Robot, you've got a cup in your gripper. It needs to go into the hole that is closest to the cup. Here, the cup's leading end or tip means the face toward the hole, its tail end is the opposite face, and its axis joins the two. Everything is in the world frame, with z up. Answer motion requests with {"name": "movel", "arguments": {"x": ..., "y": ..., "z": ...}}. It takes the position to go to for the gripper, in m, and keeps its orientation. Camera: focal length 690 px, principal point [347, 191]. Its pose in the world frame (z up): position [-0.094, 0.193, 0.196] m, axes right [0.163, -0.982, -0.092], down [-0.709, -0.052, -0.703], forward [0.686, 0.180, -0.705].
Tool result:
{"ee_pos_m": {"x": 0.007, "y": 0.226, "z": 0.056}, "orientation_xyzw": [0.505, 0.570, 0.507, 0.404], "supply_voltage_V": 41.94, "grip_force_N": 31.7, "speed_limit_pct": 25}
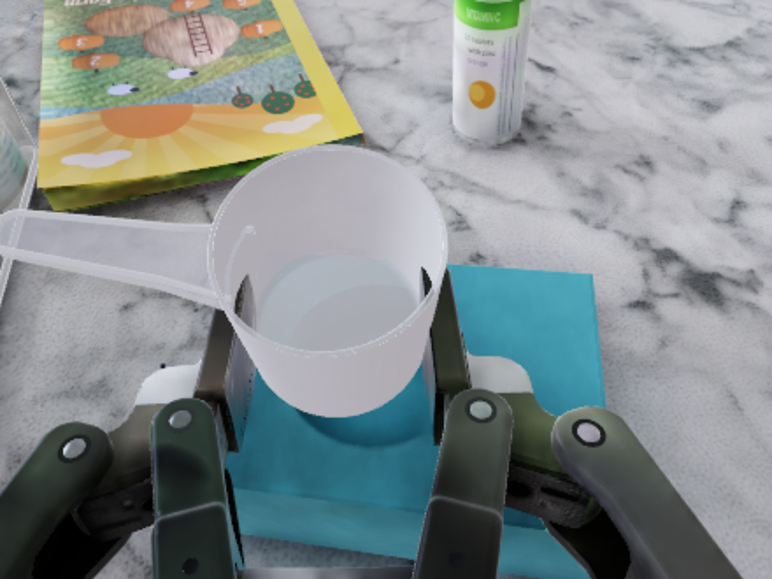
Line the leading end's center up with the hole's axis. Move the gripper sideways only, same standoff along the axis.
{"name": "movel", "arguments": {"x": 0.009, "y": 0.218, "z": 0.056}}

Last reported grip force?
31.7 N
